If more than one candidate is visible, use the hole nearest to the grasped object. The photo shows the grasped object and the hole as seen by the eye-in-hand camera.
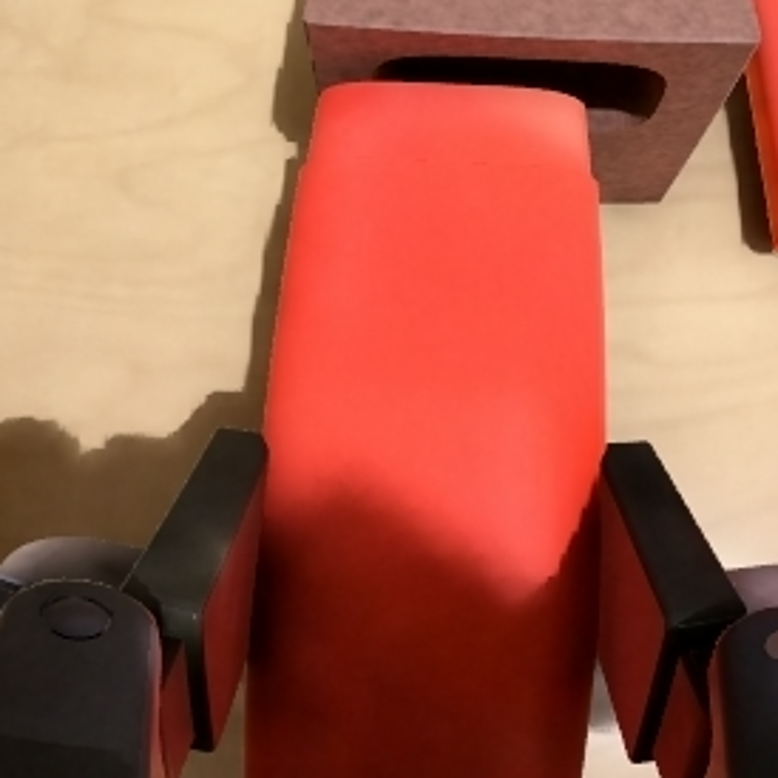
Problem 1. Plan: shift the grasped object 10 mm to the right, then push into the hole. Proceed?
Not yet. Swing the grasped object's tail end 5 degrees further from the camera, pivoting on its leading end. Then make that move, and slide it straight in.
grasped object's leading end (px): (451, 116)
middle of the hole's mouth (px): (518, 98)
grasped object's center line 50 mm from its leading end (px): (433, 443)
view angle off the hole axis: 60 degrees
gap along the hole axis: 4 mm
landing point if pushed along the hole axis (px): (452, 95)
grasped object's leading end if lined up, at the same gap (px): (518, 119)
